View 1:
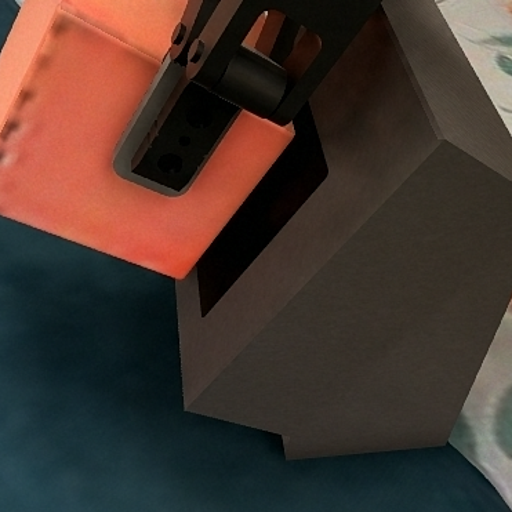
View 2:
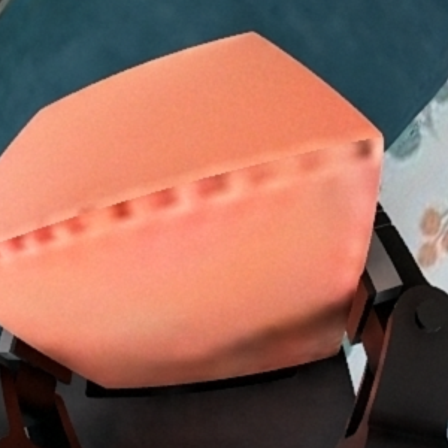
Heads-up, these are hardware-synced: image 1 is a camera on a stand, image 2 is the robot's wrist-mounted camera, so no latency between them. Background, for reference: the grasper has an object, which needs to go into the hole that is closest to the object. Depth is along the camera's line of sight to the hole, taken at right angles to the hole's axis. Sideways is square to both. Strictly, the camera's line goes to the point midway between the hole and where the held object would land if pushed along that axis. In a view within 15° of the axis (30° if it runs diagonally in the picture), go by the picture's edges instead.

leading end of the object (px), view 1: [225, 144]
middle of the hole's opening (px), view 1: [246, 175]
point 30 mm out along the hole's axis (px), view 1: [165, 135]
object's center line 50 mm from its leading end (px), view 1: [82, 73]
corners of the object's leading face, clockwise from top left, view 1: [267, 11], [298, 135], [182, 283], [173, 150]
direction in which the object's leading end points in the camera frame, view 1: [0.78, 0.29, 0.55]
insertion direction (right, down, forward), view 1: [0.77, 0.28, 0.57]
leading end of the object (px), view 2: [207, 288]
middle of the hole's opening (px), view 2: [178, 304]
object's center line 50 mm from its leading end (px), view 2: [150, 173]
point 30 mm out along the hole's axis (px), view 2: [143, 257]
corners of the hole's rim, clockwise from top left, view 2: [105, 255], [260, 216], [298, 375], [85, 397]
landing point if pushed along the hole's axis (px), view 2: [212, 296]
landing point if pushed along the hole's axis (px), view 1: [241, 152]

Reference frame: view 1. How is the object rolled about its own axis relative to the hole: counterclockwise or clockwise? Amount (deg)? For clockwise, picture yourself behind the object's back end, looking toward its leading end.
0°

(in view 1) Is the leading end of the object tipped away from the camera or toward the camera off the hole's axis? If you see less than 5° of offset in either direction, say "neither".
neither

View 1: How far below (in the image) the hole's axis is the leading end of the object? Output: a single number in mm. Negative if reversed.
-6.1

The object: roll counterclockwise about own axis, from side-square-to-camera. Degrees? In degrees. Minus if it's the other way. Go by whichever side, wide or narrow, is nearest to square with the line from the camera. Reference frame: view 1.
-29

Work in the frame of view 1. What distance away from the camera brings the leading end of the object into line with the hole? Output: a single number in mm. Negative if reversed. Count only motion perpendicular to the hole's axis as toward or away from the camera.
-11.6

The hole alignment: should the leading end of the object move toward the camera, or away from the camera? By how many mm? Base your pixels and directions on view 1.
toward, 11.6 mm

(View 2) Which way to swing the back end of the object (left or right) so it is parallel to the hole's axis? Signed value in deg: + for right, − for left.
-1

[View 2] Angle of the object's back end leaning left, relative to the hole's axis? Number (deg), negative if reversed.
-1
